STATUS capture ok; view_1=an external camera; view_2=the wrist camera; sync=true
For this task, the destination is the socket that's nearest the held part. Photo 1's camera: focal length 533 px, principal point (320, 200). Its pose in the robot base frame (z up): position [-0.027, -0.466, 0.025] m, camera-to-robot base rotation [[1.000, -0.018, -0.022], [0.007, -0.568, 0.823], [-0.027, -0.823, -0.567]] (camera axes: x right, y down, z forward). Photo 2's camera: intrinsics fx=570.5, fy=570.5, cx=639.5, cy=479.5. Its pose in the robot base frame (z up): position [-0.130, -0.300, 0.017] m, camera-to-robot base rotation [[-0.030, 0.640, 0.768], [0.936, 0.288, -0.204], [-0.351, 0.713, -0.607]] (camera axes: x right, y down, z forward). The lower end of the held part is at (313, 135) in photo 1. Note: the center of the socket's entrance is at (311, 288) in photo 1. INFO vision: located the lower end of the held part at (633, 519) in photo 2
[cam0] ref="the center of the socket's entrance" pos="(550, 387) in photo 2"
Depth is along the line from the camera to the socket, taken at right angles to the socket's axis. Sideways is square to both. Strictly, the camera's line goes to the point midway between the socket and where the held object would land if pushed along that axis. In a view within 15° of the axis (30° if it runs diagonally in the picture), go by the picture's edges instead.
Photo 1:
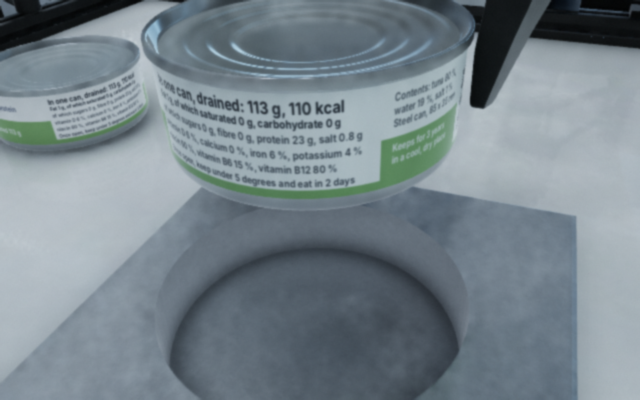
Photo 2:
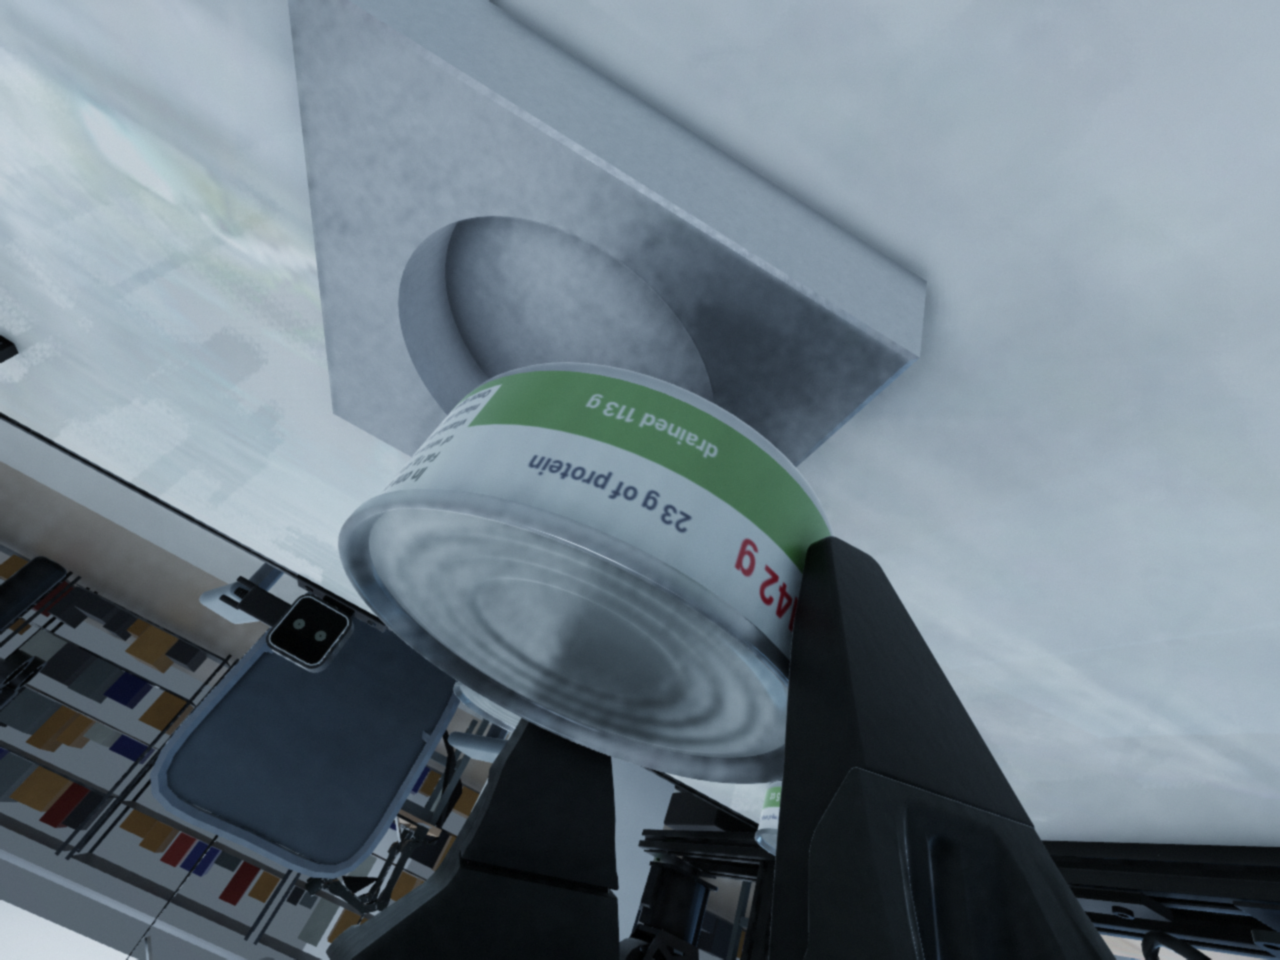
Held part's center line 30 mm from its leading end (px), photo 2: (574, 645)
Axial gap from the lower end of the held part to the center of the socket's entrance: 30 mm
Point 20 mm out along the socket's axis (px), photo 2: (511, 440)
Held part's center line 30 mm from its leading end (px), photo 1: (308, 36)
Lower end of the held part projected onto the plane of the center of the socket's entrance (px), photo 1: (316, 215)
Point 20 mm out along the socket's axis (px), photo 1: (308, 231)
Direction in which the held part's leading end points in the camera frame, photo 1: [0.03, 0.82, 0.57]
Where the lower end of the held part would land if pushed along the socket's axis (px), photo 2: (678, 426)
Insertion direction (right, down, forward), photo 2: [0.35, -0.71, 0.61]
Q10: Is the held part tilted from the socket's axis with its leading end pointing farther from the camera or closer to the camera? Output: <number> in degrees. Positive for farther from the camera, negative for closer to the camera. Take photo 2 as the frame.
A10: 0
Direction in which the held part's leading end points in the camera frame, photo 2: [0.35, -0.71, 0.61]
